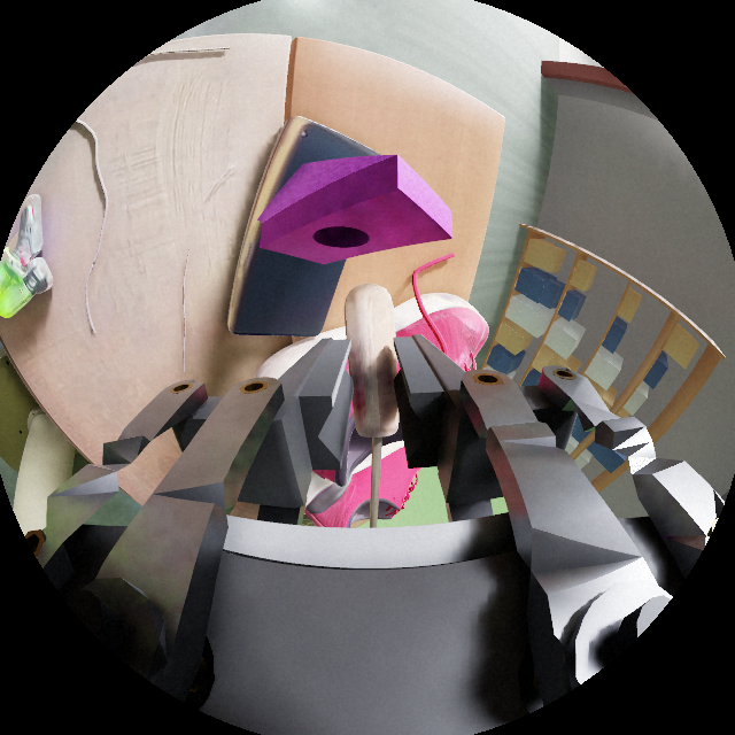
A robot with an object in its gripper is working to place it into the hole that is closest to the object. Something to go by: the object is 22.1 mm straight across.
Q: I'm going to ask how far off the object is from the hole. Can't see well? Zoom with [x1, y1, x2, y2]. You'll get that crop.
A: [250, 170, 540, 460]
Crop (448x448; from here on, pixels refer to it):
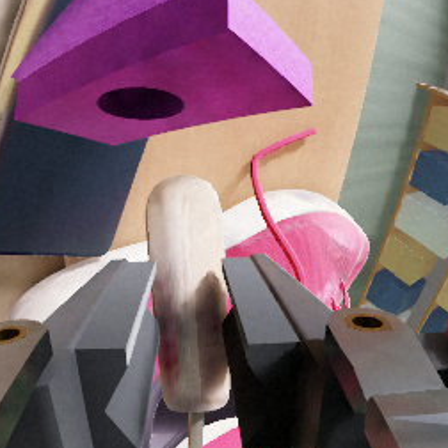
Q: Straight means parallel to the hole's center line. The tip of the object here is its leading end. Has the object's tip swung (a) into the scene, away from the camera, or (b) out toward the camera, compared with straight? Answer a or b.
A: a
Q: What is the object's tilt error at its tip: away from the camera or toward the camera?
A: The tip is off by 5° away from the camera.
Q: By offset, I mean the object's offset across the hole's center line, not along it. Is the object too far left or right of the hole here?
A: right
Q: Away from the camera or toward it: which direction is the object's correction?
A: Away from the camera.
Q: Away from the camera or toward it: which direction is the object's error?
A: Toward the camera.
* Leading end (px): (180, 178)
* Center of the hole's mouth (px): (140, 105)
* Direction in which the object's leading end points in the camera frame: [-0.07, -1.00, -0.02]
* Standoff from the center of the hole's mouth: 25 mm
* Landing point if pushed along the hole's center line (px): (183, 102)
